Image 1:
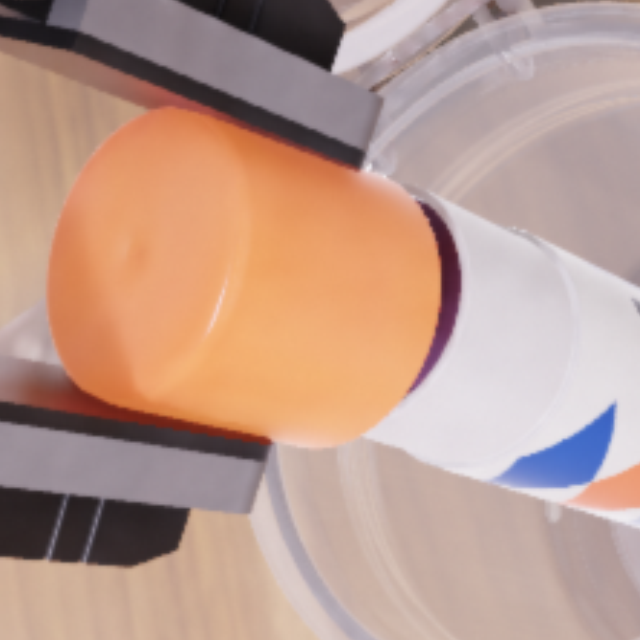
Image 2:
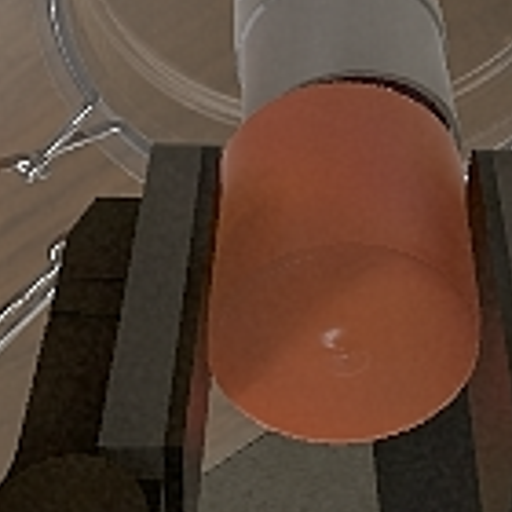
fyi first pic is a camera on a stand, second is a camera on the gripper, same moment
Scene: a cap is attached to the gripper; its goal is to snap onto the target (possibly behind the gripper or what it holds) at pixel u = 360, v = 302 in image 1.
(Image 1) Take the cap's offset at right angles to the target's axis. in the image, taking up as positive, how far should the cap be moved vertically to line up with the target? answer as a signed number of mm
+1.6 mm
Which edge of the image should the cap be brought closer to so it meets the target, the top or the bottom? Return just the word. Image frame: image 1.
top
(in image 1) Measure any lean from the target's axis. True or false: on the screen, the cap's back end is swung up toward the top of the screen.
False
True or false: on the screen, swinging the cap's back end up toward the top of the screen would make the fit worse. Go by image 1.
False
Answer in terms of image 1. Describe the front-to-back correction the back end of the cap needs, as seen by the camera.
Leaning toward the camera
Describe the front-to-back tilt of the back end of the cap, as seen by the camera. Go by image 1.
Leaning away from the camera
